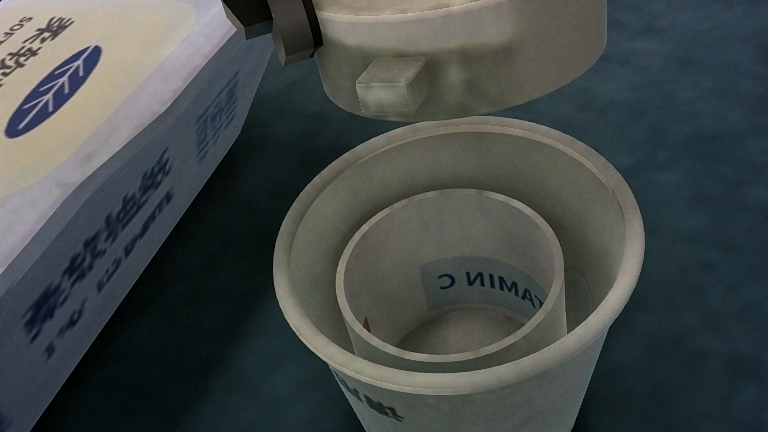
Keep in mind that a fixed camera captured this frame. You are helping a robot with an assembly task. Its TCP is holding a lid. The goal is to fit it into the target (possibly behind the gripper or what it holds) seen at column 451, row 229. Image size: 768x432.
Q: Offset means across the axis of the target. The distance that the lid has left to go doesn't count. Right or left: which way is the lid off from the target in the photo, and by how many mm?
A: Right, 6.8 mm
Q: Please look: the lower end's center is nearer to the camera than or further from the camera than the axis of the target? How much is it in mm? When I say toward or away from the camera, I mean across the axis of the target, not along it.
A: further, 16.6 mm
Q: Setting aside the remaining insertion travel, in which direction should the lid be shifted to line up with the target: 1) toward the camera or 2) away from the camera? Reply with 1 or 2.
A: 1
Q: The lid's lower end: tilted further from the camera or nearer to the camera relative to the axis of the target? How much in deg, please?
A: nearer, 12 degrees
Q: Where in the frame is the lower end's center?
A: (461, 55)
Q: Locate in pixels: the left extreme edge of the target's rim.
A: (285, 253)
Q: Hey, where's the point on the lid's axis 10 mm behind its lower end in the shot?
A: (452, 4)
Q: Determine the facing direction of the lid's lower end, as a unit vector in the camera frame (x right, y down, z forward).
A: [0.20, 0.82, 0.53]
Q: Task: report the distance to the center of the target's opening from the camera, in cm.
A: 16.2 cm
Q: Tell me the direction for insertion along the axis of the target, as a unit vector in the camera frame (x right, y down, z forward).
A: [0.17, 0.70, 0.69]
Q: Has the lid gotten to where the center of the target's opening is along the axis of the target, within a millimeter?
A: no
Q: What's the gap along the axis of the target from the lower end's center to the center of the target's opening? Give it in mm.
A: 28.9 mm
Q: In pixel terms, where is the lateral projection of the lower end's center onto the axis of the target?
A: (431, 114)
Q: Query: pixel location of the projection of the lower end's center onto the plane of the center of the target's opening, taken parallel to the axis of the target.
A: (476, 169)
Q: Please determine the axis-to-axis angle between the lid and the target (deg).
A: 12 degrees
